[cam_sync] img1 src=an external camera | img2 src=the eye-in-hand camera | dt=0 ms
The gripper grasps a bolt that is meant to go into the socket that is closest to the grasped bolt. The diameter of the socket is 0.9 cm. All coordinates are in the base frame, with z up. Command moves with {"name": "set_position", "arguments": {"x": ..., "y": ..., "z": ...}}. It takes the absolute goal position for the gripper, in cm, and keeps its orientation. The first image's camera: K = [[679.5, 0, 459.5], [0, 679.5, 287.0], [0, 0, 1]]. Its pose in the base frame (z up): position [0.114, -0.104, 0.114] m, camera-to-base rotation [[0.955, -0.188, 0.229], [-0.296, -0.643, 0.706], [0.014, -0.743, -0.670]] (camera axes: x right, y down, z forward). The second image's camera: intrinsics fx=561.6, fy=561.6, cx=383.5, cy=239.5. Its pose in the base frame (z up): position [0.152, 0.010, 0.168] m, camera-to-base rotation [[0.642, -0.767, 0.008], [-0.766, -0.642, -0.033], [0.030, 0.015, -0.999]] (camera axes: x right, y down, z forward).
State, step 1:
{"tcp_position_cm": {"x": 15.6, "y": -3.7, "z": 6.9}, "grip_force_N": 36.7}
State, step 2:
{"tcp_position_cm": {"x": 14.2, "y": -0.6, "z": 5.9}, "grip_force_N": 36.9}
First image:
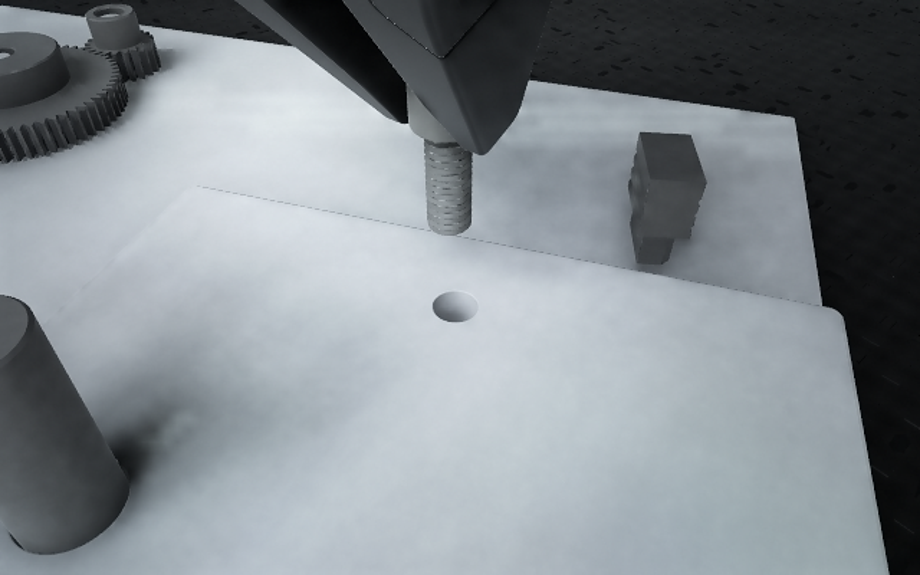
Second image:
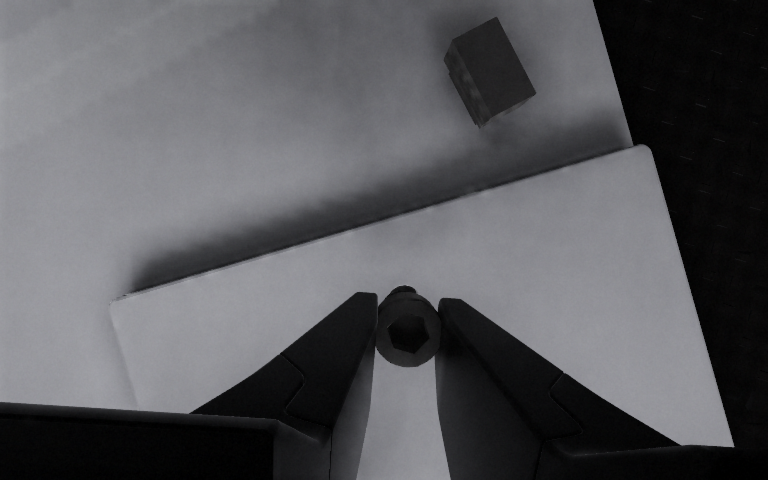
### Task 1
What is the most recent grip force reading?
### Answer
36.9 N
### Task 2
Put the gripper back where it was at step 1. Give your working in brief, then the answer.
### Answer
Now at {"x": 14.2, "y": -0.6, "z": 5.9}
Move by {"x": 1.4, "y": -3.1, "z": 1.0}
x: 14.2 + 1.4 = 15.6
y: -0.6 - 3.1 = -3.7
z: 5.9 + 1.0 = 6.9
Answer: {"name": "set_position", "arguments": {"x": 15.6, "y": -3.7, "z": 6.9}}
